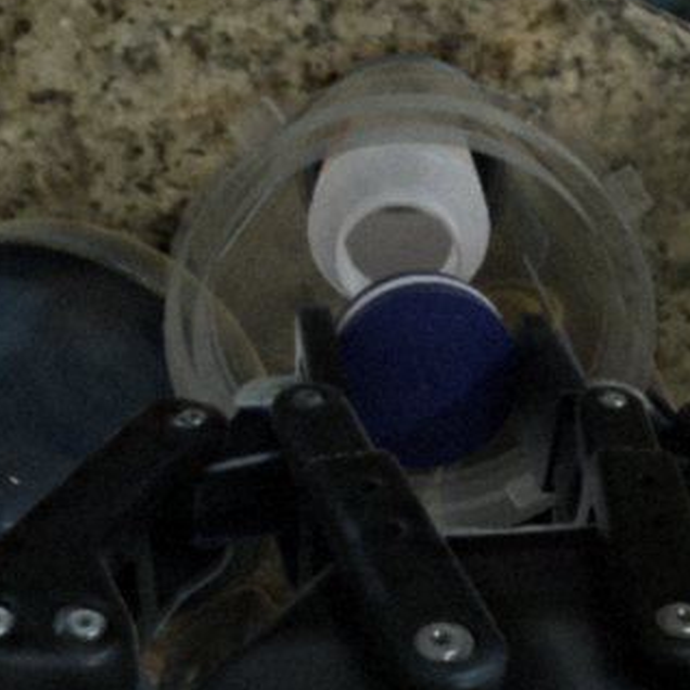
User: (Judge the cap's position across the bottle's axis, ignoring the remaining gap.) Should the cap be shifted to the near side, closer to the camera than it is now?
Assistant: Yes

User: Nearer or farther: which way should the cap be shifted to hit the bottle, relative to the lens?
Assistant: Nearer

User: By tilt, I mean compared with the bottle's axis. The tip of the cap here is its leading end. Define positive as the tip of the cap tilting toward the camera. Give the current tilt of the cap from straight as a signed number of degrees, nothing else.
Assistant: -10

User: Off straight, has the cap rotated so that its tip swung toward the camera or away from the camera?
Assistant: Away from the camera

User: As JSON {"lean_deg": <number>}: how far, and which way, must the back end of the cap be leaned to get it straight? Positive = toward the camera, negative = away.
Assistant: {"lean_deg": -10}

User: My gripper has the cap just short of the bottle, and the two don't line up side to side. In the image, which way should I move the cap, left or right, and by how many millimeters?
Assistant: Left, 3.8 mm

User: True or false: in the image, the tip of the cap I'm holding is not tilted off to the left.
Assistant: False
